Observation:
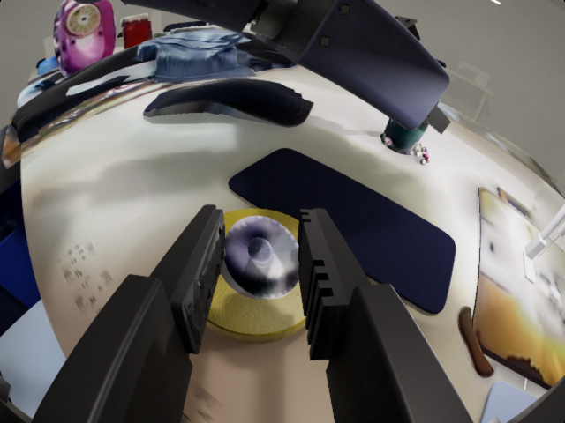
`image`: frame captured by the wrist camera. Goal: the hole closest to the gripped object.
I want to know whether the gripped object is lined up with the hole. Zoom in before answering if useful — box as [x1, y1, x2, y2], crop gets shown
[110, 163, 370, 423]
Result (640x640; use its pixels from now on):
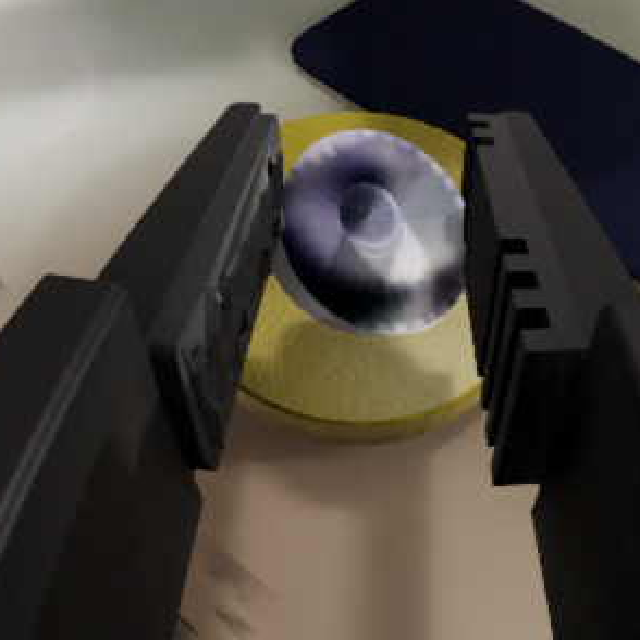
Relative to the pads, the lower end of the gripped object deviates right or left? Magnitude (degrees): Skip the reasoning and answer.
1 degree right
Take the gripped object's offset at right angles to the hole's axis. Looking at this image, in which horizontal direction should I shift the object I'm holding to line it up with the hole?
To the left.
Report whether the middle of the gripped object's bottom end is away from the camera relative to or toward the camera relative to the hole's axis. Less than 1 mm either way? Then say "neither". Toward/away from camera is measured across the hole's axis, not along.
toward
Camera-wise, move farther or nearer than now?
Farther
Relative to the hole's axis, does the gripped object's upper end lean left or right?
left
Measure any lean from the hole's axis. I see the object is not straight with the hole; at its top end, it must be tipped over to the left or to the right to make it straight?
It must be tipped to the right.
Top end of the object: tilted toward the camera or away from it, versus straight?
Toward
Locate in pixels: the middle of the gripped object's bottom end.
[381, 243]
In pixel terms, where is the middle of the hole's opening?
[358, 242]
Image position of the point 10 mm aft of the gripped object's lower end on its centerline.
[378, 233]
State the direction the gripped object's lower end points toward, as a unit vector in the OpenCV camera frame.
[-0.05, 0.31, 0.95]
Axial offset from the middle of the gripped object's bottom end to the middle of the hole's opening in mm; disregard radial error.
23.3 mm
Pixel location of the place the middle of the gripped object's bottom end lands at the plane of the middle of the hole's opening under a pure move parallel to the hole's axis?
[375, 319]
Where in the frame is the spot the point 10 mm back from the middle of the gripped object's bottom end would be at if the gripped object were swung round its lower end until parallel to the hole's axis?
[385, 196]
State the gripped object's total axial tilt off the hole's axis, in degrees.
27
